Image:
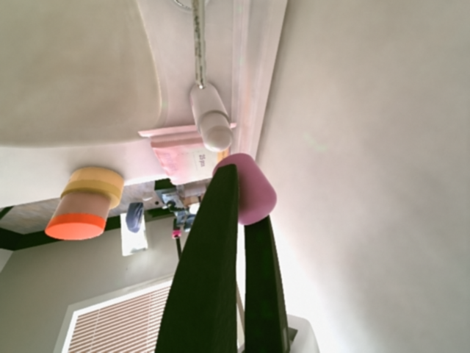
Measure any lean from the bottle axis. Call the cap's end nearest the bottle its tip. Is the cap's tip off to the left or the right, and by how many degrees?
The left, 6°

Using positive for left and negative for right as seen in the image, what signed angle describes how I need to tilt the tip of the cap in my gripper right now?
-6°

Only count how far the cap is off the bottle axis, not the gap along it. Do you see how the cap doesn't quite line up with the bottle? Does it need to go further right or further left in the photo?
It needs to go further left.
